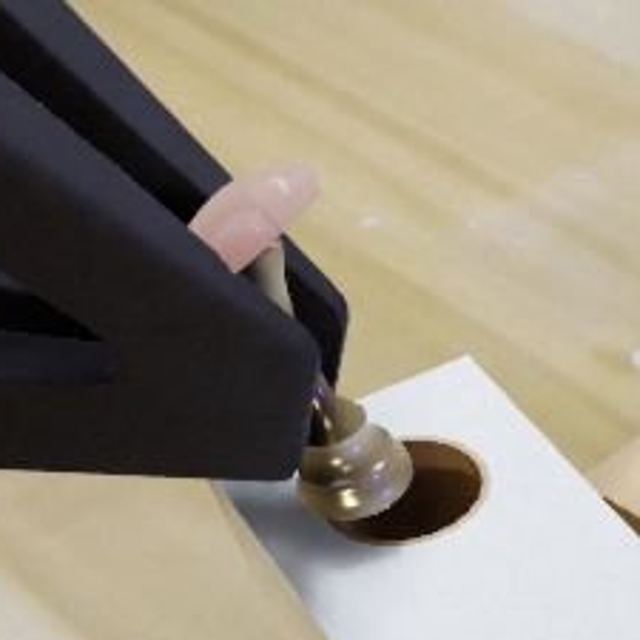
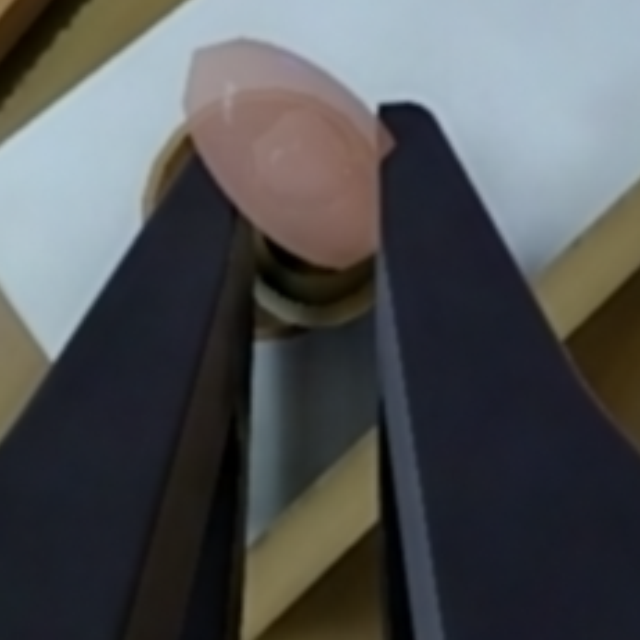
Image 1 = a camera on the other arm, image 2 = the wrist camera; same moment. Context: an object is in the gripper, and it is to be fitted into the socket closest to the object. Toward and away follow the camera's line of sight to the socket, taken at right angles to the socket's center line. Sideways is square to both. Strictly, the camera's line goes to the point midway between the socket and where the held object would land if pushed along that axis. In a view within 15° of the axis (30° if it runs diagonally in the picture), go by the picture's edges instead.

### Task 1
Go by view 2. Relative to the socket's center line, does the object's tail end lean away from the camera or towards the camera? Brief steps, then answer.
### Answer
If it were straight, the object would be seen about 16° from end-on
It's seen about 10° from end-on
Its tail end leans 16 - 10 = 6° towards the camera, so its leading end points away from the camera
=> towards
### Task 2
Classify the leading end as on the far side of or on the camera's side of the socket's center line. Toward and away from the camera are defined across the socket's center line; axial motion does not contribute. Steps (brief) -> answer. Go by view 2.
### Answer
View 2: leading end at (318, 237), socket at (264, 209)
View 1: leading end at (359, 485), socket at (405, 489)
Let g be the gap along the axis, d the offset away from view 2's camera, and s the offset to the right in view 2
s ≈ 3.4 mm
In view 2 it looks -2.5 mm out along the axis: 0.29 g + 0.96 d - 0.04 s = -2.5
In view 1 it looks 1.3 mm out along the axis: 0.82 g - 0.16 d - 0.54 s = 1.3
Solving: g = 3.2 mm, d = -3.4 mm
=> camera's side
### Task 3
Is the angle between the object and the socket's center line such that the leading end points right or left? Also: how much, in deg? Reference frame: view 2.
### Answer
right, 1°
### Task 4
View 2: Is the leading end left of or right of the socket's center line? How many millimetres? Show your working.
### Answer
Leading end at (318, 237), socket at (264, 209)
Gap along the axis ≈ 3.1 mm
Pushed straight in, it lands at (320, 250)
Its miss has a component of 49.1 px right
Scale that way ≈ 14.56 px/mm
Offset = 49.1 / 14.56 = 3.4 mm
=> right, 3.4 mm
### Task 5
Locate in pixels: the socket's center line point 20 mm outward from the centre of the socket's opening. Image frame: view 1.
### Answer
(338, 289)
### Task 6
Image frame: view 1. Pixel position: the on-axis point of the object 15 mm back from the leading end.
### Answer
(288, 334)
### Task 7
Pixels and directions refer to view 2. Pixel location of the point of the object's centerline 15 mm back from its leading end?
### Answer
(310, 189)
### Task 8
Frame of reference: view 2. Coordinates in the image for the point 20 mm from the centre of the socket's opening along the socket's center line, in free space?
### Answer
(247, 110)
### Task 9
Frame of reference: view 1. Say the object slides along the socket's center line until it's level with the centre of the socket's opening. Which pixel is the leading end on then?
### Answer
(369, 513)
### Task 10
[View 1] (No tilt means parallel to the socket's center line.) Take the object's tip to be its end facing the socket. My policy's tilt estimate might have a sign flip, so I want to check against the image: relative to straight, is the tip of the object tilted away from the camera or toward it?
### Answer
The tip is tilted toward the camera.
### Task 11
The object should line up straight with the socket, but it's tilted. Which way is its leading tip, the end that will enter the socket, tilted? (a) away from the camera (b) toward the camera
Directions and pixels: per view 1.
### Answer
b
